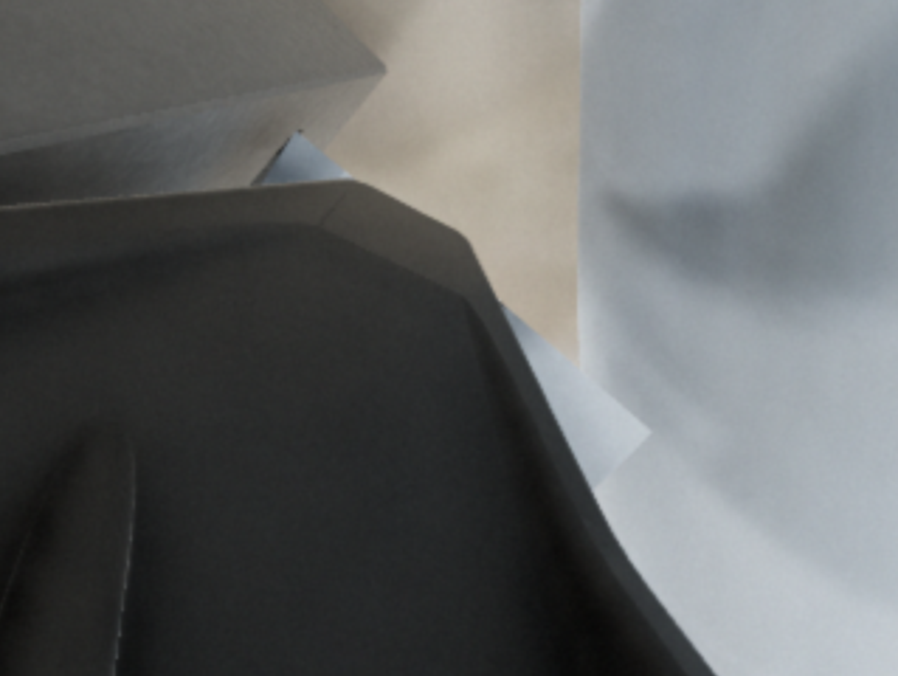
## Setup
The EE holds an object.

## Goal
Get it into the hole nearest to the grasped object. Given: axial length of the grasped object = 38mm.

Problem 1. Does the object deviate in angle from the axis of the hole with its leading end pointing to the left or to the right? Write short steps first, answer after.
Leading end at (240, 205)
10 mm back along its center line: (324, 284)
If it were straight, that would be at (316, 291)
The difference has a component of 10.0 px to the right
At about 11.98 px/mm, that's 10.0 / 11.98 = 0.8 mm
Its tail end leans asin(0.8 / 10) = 5° that way, so its leading end points to the left
=> Left

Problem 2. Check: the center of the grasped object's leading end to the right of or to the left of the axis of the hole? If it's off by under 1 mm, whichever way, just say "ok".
ok

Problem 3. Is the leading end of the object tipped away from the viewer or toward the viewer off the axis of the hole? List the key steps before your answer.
If it were straight, the object would be seen about 75° from end-on
It's seen about 79° from end-on
Its tail end leans 79 - 75 = 4° away from the viewer, so its leading end points toward the viewer
=> Toward

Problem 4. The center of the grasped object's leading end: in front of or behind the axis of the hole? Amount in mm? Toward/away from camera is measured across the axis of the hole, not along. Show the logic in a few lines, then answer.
Leading end at (240, 205), hole at (245, 197)
Gap along the axis ≈ 2.5 mm
Pushed straight in, it lands at (221, 184)
Its miss has a component of 25.3 px toward the viewer
Scale that way ≈ 3.04 px/mm
Offset = 25.3 / 3.04 = 8.3 mm
=> 8.3 mm in front
